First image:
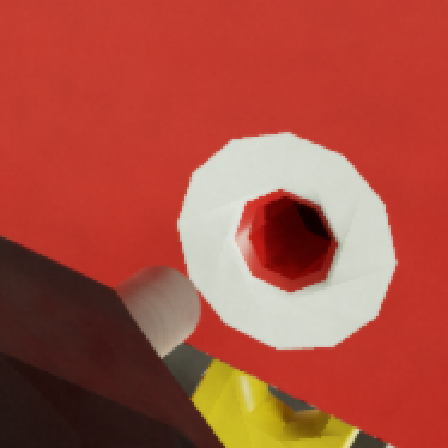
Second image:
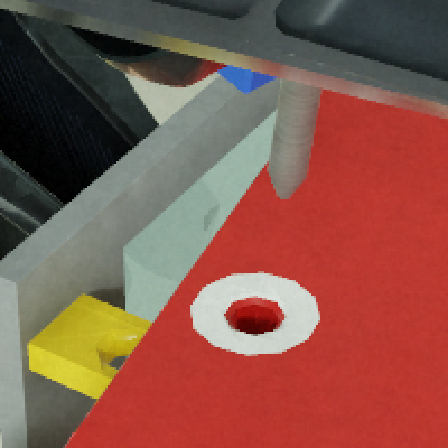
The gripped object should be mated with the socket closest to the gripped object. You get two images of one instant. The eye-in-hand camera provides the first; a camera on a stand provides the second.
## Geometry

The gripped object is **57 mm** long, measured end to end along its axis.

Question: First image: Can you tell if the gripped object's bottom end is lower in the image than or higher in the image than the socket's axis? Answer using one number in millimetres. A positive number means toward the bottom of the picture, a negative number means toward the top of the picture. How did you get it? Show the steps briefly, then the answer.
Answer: Leading end at x=183, y=289, socket at x=282, y=243
Gap along the axis ≈ 24.5 mm
Pushed straight in, it lands at x=300, y=202
Its miss has a component of 44.1 px toward the top of the picture
Scale that way ≈ 10.56 px/mm
Offset = 44.1 / 10.56 = 4.2 mm
=> -4.2
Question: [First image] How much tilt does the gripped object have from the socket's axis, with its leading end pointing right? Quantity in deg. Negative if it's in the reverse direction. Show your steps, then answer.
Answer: Leading end at x=183, y=289
10 mm back along its center line: x=137, y=322
If it were straight, that would be at x=123, y=333
The difference has a component of 13.0 px right
At about 13.05 px/mm, that's 13.0 / 13.05 = 1.0 mm
Its tail end leans asin(1.0 / 10) = 6° that way, so its leading end points left
=> -6
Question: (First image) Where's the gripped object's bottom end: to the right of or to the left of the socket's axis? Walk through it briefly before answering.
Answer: Leading end at x=183, y=289, socket at x=282, y=243
Gap along the axis ≈ 24.5 mm
Pushed straight in, it lands at x=300, y=202
Its miss has a component of 15.3 px right
Scale that way ≈ 10.85 px/mm
Offset = 15.3 / 10.85 = 1.4 mm
=> Right
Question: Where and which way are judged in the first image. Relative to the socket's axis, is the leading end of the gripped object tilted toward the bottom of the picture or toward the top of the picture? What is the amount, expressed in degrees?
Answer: Down, 6°
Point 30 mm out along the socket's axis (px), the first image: x=132, y=360
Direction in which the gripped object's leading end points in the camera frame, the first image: [0.46, -0.16, 0.87]
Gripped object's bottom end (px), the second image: x=283, y=195
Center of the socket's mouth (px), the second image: x=254, y=312
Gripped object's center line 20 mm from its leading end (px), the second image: x=300, y=94
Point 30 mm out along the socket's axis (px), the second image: x=258, y=157
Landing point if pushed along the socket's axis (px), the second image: x=279, y=321
